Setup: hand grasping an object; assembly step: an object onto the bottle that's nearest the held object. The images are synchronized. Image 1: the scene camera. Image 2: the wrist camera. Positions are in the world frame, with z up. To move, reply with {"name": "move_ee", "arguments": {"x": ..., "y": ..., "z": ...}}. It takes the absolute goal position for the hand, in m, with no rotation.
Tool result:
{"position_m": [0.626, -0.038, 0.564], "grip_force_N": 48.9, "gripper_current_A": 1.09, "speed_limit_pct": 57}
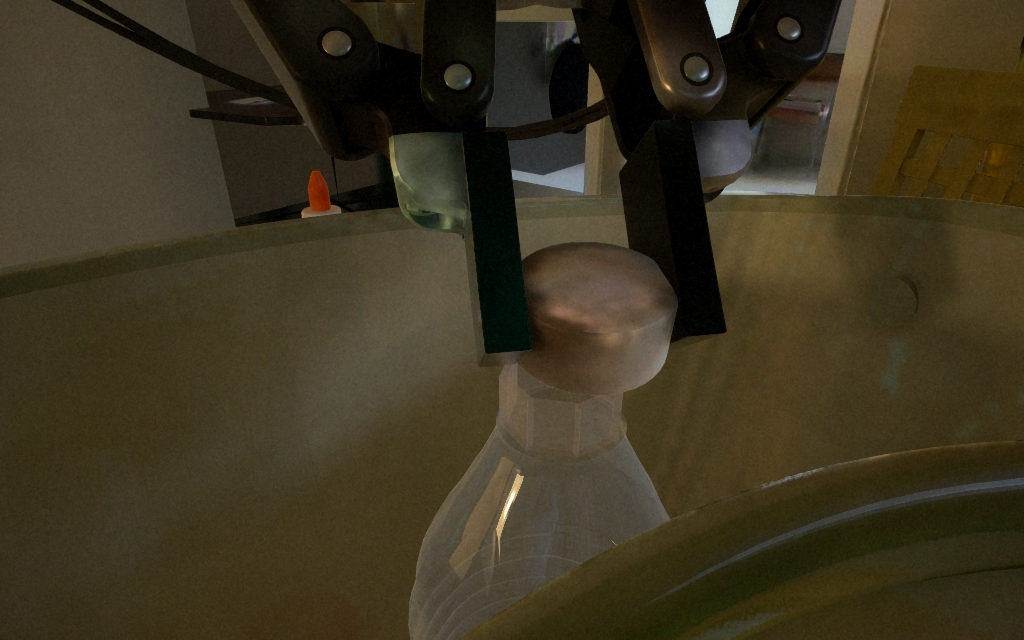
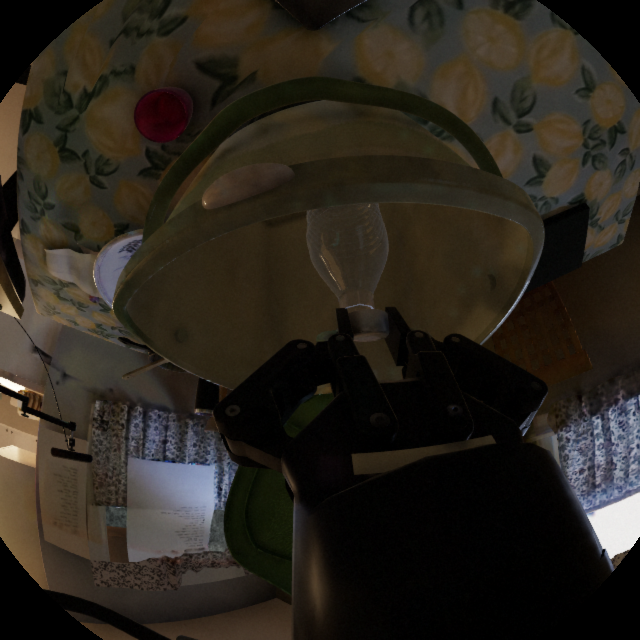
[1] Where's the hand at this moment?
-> [0.626, -0.038, 0.564]
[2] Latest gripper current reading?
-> 1.09 A
